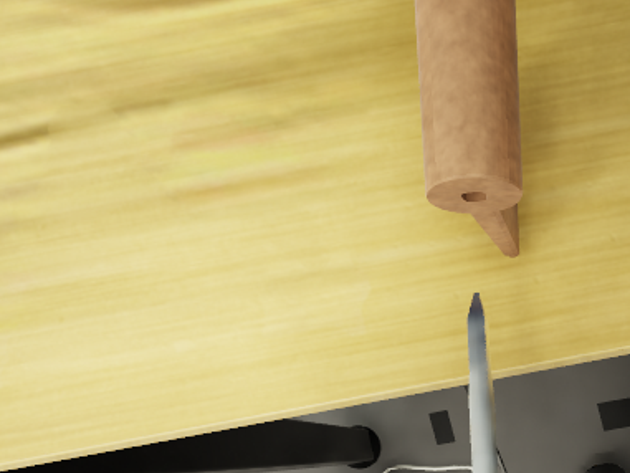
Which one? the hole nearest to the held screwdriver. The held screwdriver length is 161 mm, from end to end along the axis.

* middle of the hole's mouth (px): (474, 196)
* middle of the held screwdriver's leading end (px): (476, 293)
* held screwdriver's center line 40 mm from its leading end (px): (485, 470)
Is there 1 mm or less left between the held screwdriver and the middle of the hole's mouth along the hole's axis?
no
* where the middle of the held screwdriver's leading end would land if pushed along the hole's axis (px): (471, 197)
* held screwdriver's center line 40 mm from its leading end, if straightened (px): (485, 472)
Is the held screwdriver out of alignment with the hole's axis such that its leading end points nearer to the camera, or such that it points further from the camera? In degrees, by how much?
further, 10°
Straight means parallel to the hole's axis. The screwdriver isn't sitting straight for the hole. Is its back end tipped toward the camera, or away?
Toward
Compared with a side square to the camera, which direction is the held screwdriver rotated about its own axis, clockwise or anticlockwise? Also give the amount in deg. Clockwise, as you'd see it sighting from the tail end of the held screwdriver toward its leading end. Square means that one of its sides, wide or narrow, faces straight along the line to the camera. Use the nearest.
Hard to tell from this view: somewhere between 4° clockwise and 31° anticlockwise. A closer look or another angle would help.
